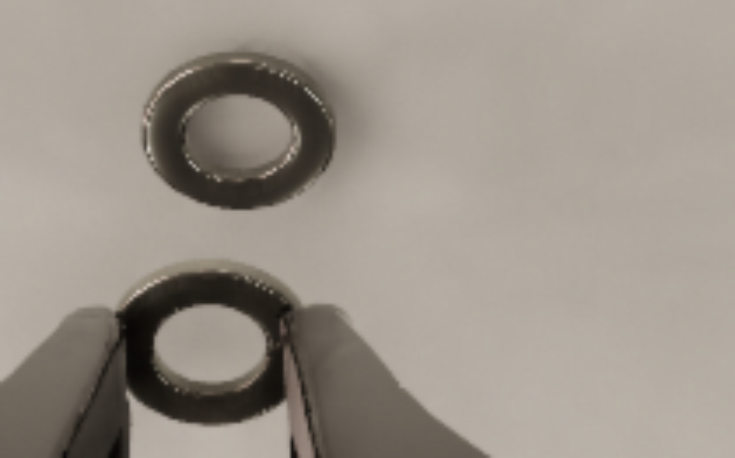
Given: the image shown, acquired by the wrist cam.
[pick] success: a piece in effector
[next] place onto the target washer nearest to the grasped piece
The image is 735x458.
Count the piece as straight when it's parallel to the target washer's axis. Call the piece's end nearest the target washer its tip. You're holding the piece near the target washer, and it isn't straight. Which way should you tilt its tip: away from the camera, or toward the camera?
toward

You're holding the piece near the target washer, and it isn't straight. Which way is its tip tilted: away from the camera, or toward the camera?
away

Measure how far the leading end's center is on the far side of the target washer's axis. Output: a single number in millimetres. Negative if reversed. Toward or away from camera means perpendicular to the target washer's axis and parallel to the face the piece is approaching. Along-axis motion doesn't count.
8.5

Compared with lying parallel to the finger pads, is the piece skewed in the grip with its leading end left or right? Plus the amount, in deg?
Hard to tell from this view: probably between 7° left and 33° right. A closer look or another angle would help.
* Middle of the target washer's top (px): [238, 139]
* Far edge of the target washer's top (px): [235, 213]
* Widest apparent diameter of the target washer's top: 196 px
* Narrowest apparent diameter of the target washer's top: 149 px
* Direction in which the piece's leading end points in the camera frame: [0.00, -0.60, 0.80]
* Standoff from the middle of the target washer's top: 19.8 mm
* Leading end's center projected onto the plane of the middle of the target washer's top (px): [217, 202]
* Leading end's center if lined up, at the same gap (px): [233, 275]
